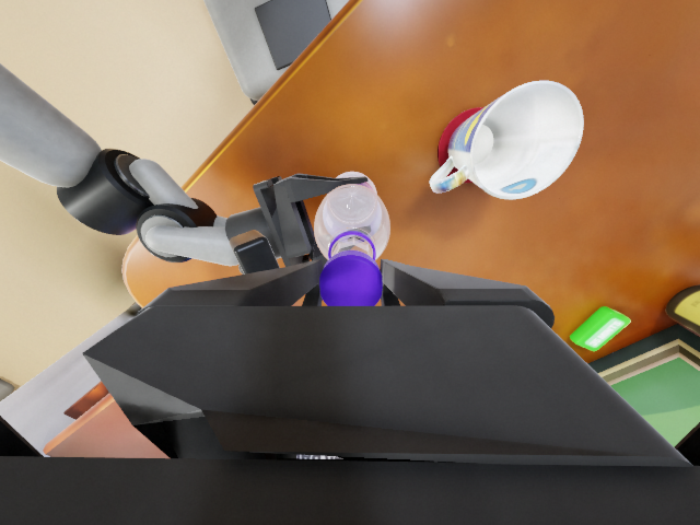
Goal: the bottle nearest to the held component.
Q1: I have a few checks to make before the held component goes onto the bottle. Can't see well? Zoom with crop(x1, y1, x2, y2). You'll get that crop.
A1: crop(290, 230, 410, 350)
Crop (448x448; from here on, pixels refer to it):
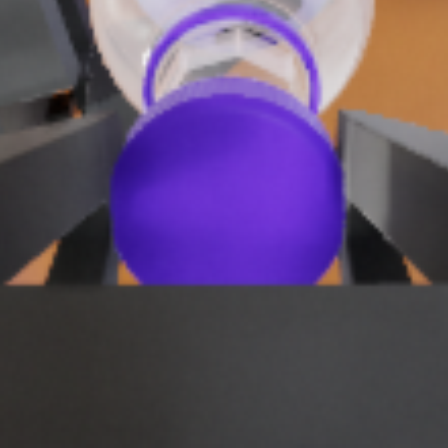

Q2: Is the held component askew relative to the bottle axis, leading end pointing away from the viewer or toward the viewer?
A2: away

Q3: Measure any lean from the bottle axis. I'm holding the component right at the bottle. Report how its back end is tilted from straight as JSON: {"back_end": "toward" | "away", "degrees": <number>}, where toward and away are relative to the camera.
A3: {"back_end": "toward", "degrees": 7}

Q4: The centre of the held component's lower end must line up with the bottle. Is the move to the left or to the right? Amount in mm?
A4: right, 0.4 mm
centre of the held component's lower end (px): [228, 182]
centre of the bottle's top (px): [232, 122]
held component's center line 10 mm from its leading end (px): [227, 212]
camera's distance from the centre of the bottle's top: 14.0 cm
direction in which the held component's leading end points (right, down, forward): [0.02, -0.31, 0.95]
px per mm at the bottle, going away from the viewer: 5.9
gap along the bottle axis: 19.8 mm
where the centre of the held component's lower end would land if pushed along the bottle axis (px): [229, 118]
